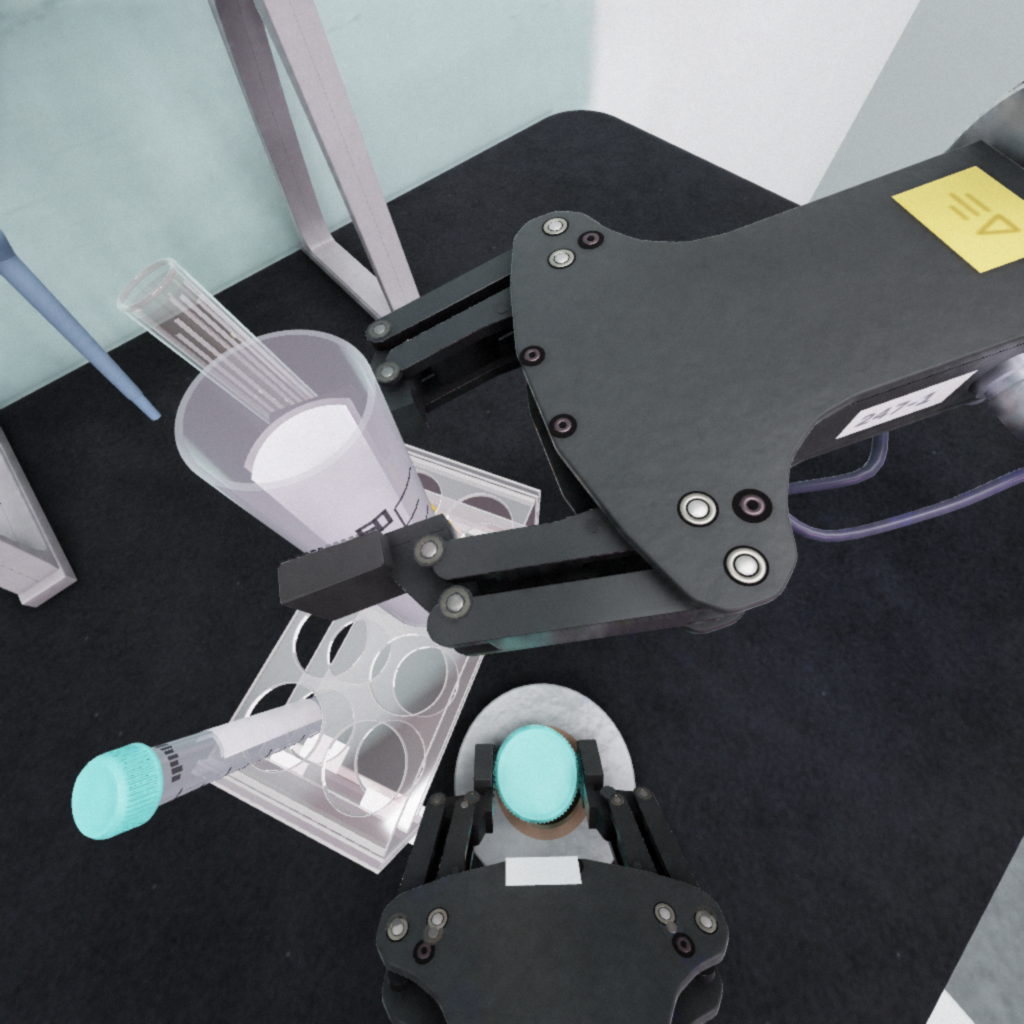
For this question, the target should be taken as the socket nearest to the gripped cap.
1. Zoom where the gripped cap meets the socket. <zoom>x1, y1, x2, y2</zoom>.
<zoom>400, 660, 620, 880</zoom>
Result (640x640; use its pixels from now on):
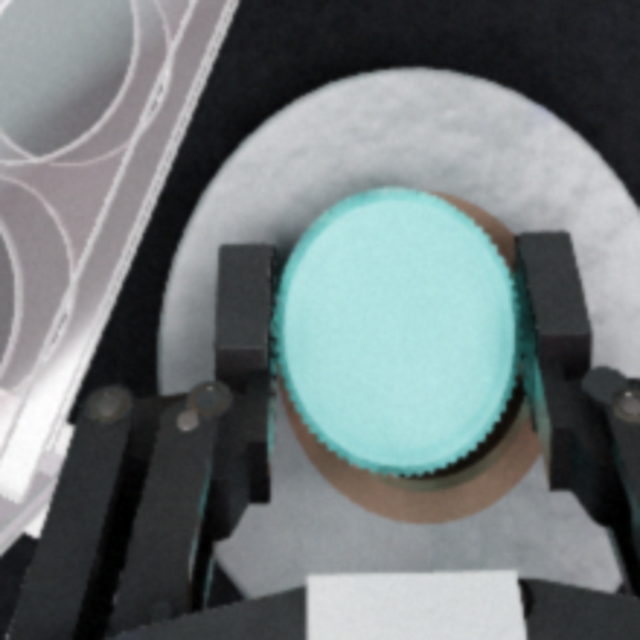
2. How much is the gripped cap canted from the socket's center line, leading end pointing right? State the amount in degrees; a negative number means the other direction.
-1
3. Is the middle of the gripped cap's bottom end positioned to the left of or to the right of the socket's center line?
left
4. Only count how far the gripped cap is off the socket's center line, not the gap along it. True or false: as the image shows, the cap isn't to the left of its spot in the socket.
False
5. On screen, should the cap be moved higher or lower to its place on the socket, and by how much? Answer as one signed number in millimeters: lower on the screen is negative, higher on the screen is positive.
-4 mm
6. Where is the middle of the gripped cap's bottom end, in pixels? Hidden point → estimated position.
[395, 320]
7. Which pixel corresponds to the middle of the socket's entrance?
[419, 349]
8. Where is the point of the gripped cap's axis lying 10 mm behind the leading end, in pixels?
[397, 326]
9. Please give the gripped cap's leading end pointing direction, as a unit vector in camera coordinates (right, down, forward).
[0.01, 0.45, 0.89]
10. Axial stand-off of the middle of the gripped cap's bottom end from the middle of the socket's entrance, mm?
Hard to tell when looking along the axis: about 0 to 15 mm. A look from the side would settle it.
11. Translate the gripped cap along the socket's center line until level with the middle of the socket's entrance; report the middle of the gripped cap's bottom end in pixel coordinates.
[393, 314]
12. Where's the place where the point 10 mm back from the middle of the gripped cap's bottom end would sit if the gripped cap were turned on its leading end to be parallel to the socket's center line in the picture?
[397, 328]
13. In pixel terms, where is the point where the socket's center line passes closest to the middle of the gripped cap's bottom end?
[422, 357]
